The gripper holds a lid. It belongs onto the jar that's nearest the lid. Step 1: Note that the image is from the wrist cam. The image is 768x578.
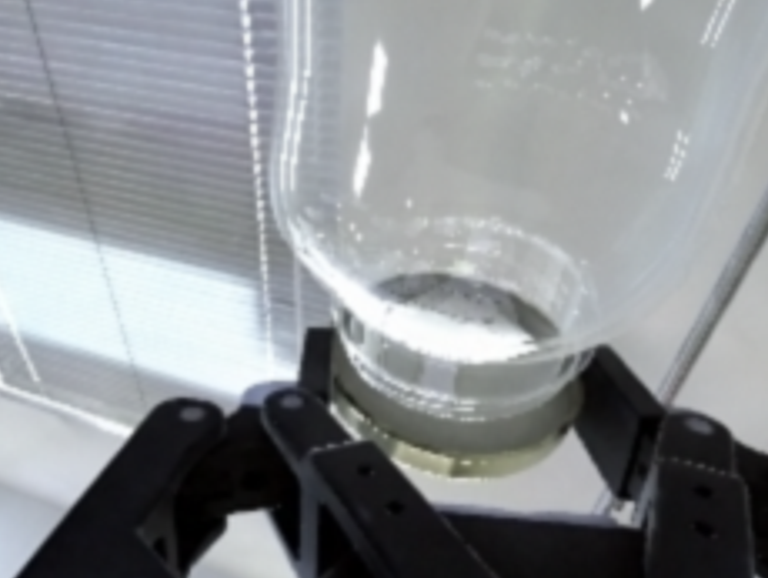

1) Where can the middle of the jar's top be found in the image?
[455, 333]
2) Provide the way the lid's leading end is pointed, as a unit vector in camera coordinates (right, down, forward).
[0.07, -0.70, -0.71]
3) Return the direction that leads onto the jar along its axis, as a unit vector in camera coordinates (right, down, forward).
[-0.01, -0.72, -0.70]
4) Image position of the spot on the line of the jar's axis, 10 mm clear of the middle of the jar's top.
[449, 360]
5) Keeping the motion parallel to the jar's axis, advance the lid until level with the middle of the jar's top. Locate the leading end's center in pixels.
[457, 334]
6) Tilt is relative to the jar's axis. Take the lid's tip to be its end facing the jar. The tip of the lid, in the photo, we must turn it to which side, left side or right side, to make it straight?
left
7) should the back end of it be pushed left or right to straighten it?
right
